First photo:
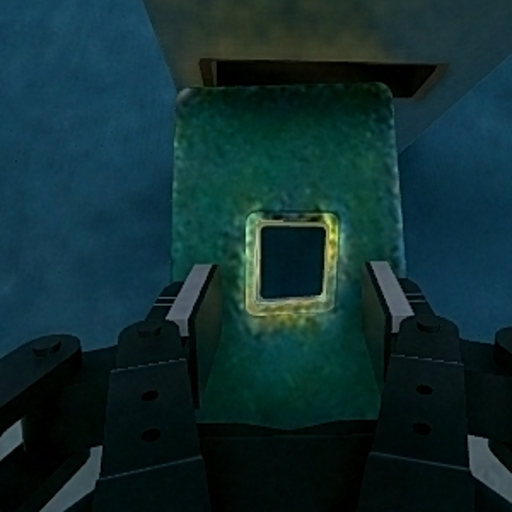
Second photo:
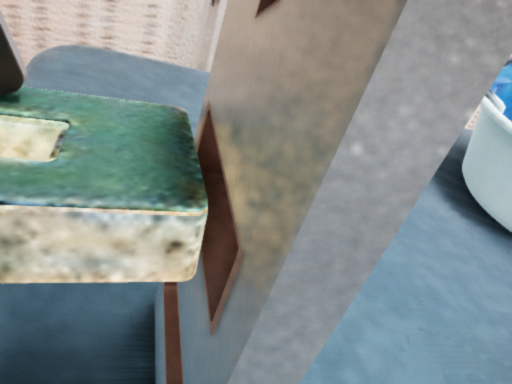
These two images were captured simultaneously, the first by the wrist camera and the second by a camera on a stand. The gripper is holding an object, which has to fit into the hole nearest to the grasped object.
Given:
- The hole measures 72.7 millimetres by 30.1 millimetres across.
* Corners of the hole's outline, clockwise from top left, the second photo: [208, 107], [239, 250], [211, 324], [192, 172]
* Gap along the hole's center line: 4.2 mm
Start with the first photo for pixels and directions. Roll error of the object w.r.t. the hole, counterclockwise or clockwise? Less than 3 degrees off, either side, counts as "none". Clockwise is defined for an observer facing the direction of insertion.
Counterclockwise
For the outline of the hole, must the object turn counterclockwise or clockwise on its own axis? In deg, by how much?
Clockwise, 5 degrees
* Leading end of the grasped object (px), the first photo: [285, 95]
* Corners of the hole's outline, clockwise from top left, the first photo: [210, 60], [439, 65], [411, 98], [216, 95]
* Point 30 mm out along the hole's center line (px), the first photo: [324, 166]
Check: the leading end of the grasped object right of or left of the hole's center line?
Left
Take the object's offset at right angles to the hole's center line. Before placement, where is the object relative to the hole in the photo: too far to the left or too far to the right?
It's too far to the left.
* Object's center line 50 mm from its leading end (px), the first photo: [289, 242]
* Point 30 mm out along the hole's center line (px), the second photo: [113, 191]
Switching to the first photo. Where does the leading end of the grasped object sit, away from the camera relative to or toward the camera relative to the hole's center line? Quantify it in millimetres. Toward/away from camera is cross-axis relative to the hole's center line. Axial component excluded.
Away, 1.4 mm
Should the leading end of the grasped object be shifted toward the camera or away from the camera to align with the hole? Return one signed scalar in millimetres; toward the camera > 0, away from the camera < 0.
+1.4
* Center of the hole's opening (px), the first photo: [321, 81]
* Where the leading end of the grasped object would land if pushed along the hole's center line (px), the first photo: [285, 83]
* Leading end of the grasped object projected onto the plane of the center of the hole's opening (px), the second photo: [204, 185]
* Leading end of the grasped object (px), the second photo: [192, 183]
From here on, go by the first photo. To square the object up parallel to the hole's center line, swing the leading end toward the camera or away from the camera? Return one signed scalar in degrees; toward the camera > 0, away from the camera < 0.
-3
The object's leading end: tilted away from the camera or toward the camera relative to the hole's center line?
Toward
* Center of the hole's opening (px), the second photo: [209, 201]
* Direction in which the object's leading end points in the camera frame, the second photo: [0.95, 0.07, 0.30]
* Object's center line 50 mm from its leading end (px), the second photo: [33, 172]
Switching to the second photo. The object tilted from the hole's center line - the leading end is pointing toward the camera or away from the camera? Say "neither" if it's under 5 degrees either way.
neither
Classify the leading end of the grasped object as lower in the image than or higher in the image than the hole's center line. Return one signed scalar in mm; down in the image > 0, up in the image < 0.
-5.3
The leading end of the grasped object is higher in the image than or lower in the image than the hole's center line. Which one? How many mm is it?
Higher, 5.3 mm
